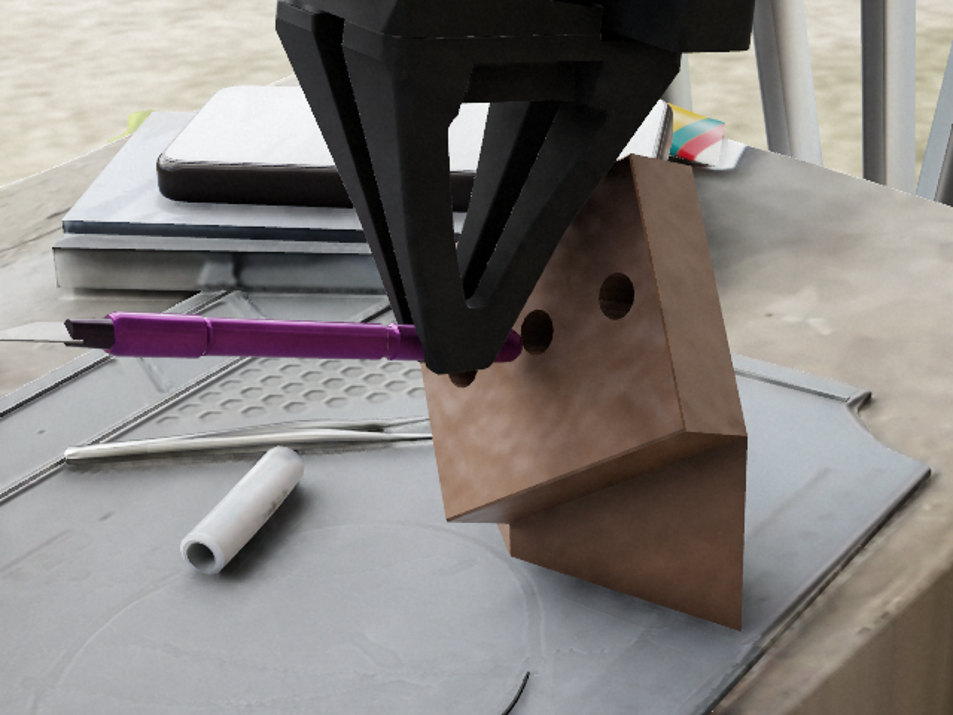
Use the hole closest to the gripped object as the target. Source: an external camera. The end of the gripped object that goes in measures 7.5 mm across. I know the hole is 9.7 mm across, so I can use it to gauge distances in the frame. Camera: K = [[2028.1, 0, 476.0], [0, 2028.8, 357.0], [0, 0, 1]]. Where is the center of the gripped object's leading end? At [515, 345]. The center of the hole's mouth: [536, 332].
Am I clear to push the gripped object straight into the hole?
No. Tilt the gripped object's rear end 3.9° toward the top of the picture and 8.8° nearer to the camera, pivoting on its leading end. Move the gripped object 3.3 mm toward the top of the picture and 3.0 mm nearer to the camera. Then slide it straight in.
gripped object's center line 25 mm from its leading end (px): [417, 342]
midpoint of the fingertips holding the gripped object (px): [450, 365]
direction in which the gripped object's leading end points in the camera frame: [0.82, 0.02, 0.57]
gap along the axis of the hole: 2.9 mm
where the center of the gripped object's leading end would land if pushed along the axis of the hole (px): [524, 346]
